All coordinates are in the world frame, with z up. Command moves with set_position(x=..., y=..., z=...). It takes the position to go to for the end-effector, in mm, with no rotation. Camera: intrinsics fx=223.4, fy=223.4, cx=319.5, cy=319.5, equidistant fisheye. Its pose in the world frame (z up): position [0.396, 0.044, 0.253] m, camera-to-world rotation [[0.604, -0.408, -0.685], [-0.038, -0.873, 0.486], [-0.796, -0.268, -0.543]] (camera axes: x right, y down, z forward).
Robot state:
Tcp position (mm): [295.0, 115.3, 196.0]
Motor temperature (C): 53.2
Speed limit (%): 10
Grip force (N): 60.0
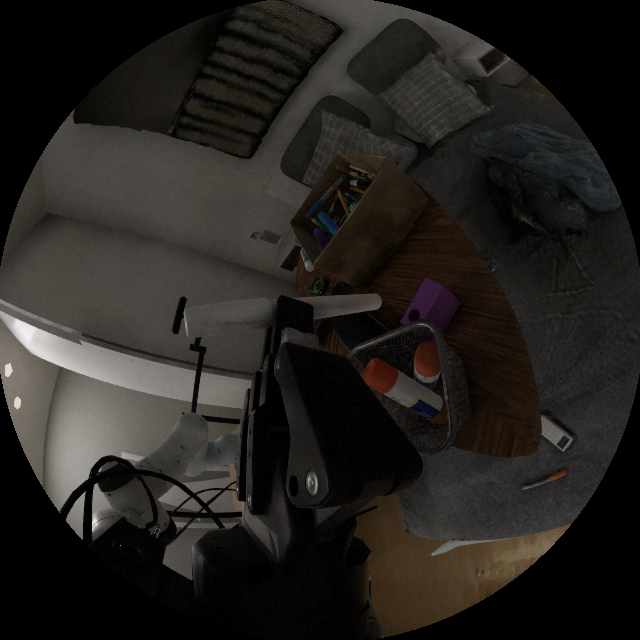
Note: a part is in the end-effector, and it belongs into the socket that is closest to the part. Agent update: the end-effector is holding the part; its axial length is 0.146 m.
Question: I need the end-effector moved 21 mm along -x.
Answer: set_position(x=274.0, y=115.3, z=196.0)
